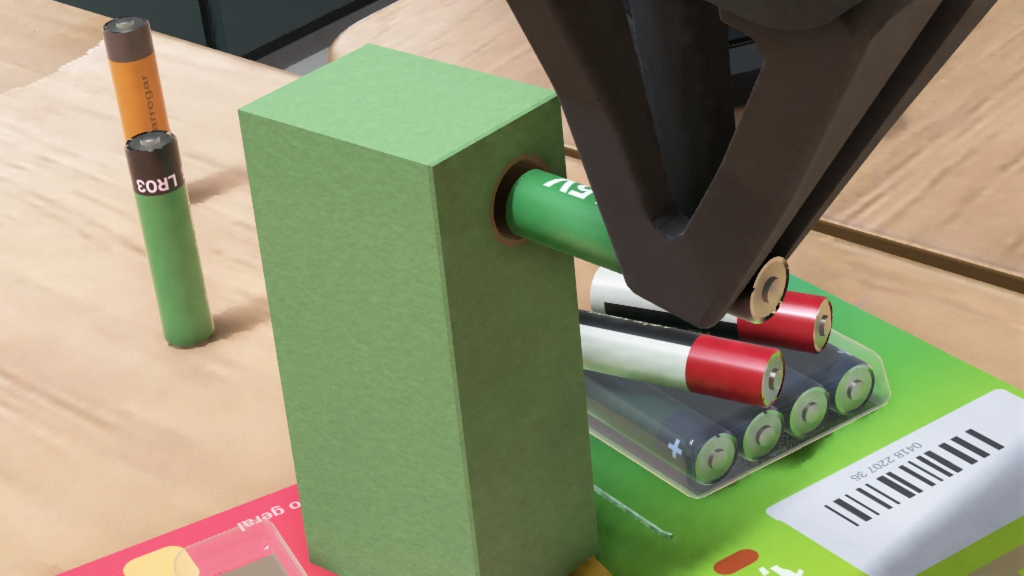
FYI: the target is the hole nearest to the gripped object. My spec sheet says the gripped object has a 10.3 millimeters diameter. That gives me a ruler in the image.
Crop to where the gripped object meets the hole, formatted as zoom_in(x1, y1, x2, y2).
zoom_in(440, 120, 620, 300)
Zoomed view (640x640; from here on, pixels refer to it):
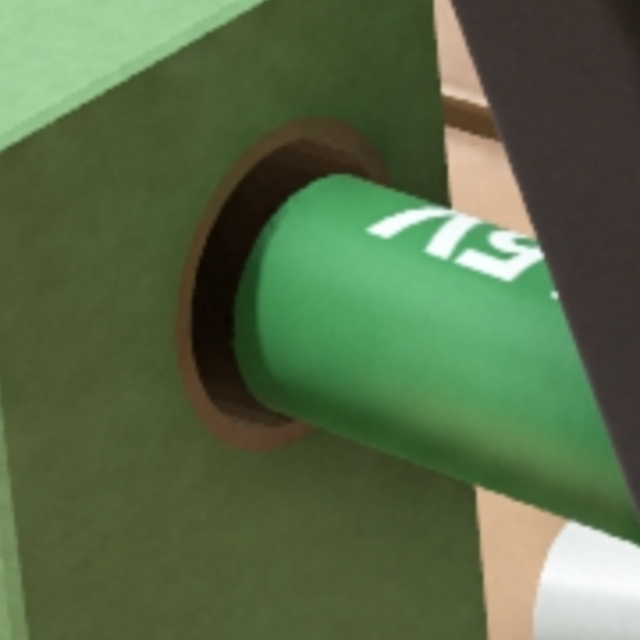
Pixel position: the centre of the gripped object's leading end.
[303, 289]
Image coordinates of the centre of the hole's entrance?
[288, 284]
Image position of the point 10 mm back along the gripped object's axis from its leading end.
[492, 357]
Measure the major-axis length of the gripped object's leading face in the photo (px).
248 px
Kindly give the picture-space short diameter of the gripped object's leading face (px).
141 px
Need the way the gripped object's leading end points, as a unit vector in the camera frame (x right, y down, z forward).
[-0.77, -0.30, 0.56]
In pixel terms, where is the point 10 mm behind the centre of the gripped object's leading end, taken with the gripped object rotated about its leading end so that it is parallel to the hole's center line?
[490, 345]
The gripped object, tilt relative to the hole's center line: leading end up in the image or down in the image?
up
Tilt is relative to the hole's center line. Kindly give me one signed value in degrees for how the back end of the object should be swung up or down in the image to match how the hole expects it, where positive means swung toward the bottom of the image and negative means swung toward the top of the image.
-2.7°
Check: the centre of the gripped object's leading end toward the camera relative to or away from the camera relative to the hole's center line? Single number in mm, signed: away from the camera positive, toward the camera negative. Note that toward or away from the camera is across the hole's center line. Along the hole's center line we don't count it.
0.5
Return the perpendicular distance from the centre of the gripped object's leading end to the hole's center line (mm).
0.5 mm
